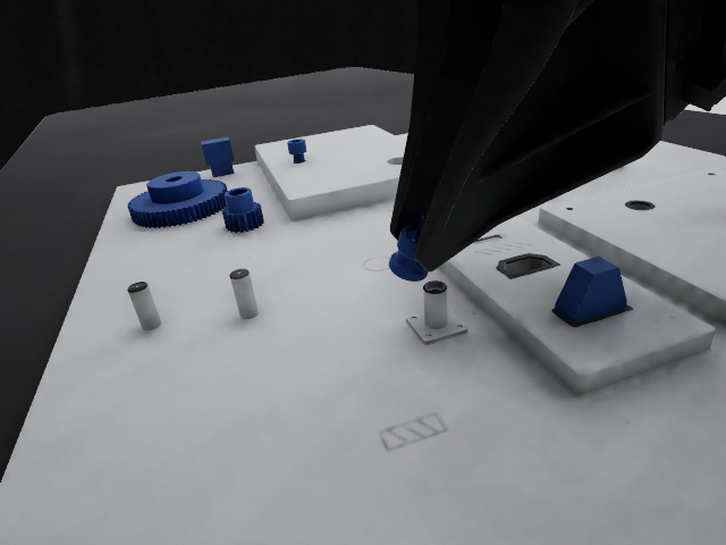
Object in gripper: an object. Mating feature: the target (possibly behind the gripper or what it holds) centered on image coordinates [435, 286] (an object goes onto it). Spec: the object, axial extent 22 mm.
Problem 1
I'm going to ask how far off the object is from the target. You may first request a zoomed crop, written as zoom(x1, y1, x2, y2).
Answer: zoom(390, 210, 510, 330)
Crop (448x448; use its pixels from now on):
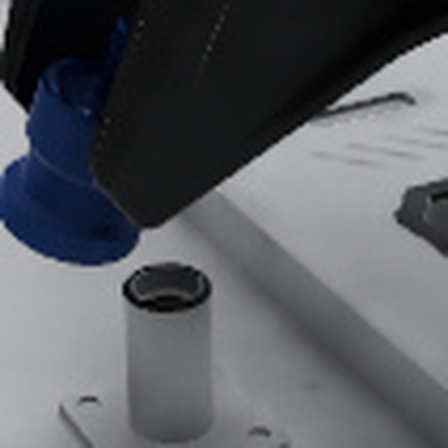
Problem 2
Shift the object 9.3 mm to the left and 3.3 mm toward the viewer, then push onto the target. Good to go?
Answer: No. That move goes the wrong way. Tilt the object's back end 20° to the left and 6° away from the viewer, pivoting on its bottom. Shift the object 9.3 mm to the right and 3.3 mm toward the viewer. Then push it straight on.
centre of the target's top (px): (167, 284)
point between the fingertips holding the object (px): (73, 156)
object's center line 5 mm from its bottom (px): (80, 179)
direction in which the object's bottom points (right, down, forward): [-0.24, 0.79, 0.57]
